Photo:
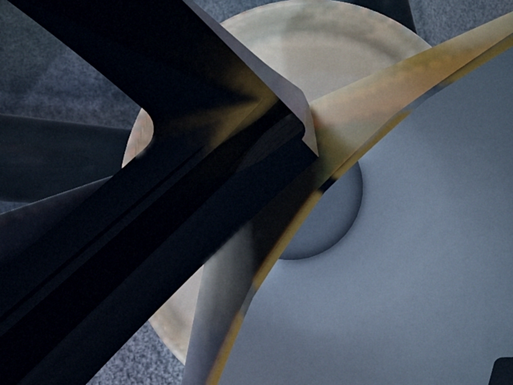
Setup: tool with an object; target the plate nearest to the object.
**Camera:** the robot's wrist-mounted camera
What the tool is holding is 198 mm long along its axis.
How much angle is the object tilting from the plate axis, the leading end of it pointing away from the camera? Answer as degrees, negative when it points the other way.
6
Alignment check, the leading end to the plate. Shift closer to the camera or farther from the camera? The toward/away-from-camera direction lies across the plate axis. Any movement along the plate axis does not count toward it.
Farther
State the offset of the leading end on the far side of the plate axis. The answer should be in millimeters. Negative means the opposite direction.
-20.6
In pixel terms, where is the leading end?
(292, 190)
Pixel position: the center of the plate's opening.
(325, 206)
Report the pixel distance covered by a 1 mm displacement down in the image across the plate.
2.0
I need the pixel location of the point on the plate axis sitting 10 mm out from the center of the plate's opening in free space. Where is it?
(332, 207)
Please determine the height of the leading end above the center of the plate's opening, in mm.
14.2
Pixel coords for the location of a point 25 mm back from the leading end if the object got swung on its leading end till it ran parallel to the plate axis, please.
(308, 189)
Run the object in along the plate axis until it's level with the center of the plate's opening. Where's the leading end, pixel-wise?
(284, 190)
